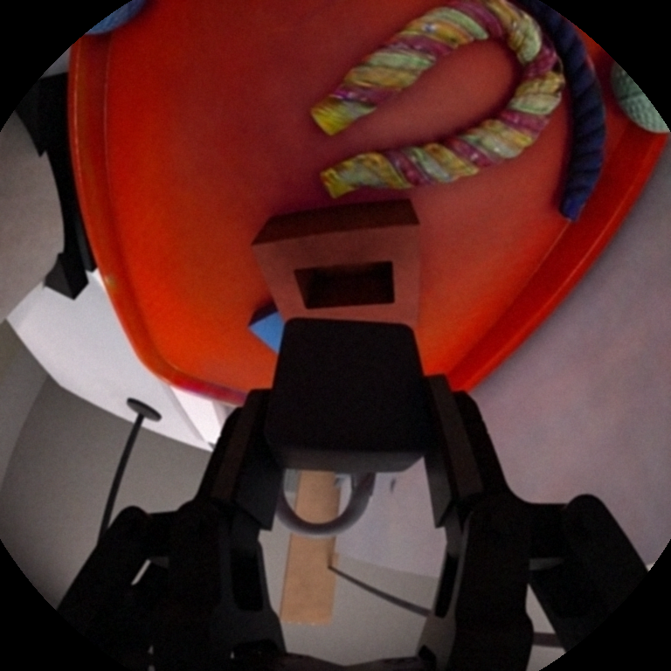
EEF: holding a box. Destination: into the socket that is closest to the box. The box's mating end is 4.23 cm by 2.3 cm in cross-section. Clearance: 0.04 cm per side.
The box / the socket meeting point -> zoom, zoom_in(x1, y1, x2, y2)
zoom_in(160, 140, 530, 510)
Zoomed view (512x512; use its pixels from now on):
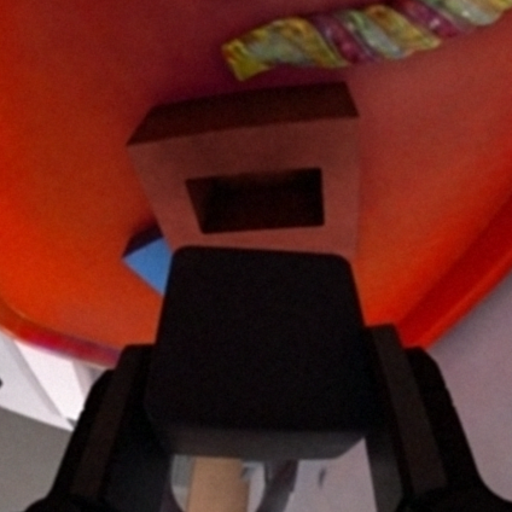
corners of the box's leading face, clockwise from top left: (176, 241), (346, 252), (324, 308), (181, 301)
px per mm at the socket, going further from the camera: 2.4
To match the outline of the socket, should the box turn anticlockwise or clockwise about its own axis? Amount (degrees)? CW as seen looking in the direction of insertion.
anticlockwise, 15°
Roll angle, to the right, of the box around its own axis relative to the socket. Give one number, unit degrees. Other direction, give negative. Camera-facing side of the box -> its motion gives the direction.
15
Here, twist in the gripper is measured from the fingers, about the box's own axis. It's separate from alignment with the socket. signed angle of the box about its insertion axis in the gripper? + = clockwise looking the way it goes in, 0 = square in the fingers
+14°
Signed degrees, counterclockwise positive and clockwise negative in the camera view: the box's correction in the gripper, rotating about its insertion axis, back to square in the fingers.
14°
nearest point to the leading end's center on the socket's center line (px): (247, 283)
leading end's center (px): (258, 278)
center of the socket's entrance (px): (256, 203)
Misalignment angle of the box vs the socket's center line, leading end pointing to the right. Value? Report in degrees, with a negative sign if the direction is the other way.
-5
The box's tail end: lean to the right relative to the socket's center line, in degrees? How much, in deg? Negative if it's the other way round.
5
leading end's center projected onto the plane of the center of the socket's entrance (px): (265, 198)
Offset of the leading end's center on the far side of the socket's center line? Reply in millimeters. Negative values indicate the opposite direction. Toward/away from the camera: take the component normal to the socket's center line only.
-2.3
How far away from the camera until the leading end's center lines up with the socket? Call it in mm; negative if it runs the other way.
2.3
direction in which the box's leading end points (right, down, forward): [0.01, -0.74, 0.68]
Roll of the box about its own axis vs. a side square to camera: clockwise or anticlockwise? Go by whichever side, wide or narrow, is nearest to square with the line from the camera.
clockwise
